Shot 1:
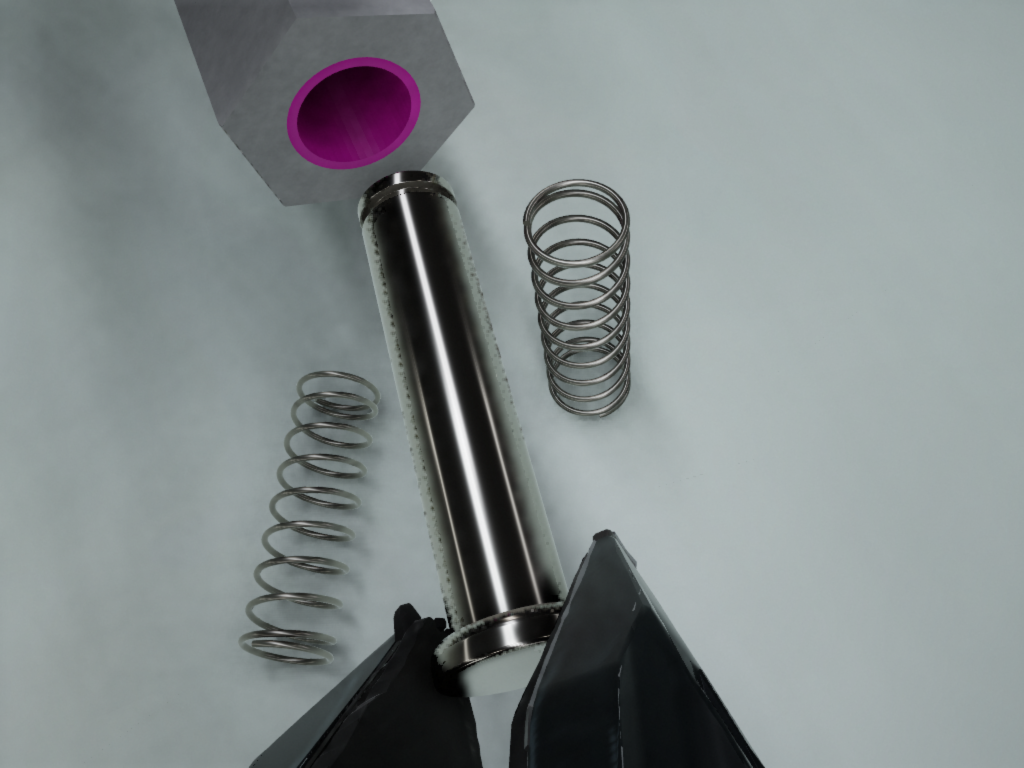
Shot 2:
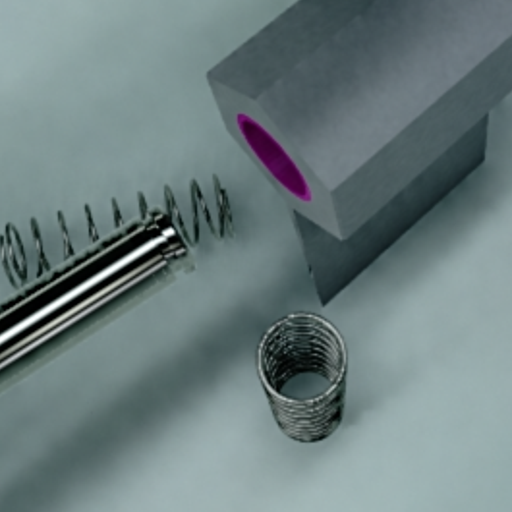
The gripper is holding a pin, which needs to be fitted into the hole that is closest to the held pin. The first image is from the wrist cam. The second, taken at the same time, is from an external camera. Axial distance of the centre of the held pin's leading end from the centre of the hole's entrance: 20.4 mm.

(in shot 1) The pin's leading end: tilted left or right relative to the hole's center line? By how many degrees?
right, 9 deg
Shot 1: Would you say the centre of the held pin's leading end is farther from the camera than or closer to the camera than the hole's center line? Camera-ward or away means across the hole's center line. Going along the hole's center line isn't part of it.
closer
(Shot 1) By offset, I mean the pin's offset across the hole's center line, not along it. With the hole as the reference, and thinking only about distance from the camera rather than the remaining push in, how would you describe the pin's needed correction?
Further from the camera
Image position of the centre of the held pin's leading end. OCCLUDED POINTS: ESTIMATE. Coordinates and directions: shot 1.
[405, 201]
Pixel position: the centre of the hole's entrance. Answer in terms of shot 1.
[355, 116]
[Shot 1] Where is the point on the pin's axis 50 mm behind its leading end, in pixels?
[503, 587]
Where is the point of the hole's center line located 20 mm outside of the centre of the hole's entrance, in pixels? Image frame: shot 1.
[403, 219]
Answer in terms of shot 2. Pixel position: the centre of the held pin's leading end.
[179, 234]
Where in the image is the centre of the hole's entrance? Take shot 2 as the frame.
[273, 158]
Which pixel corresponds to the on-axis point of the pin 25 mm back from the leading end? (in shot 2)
[38, 324]
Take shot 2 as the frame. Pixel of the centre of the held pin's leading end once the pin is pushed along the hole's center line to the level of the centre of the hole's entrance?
[276, 153]
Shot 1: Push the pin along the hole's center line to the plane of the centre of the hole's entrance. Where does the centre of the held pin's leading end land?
[355, 95]
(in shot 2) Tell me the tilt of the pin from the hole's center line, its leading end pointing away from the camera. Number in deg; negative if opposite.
-4
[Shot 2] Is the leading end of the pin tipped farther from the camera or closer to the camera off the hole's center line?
closer
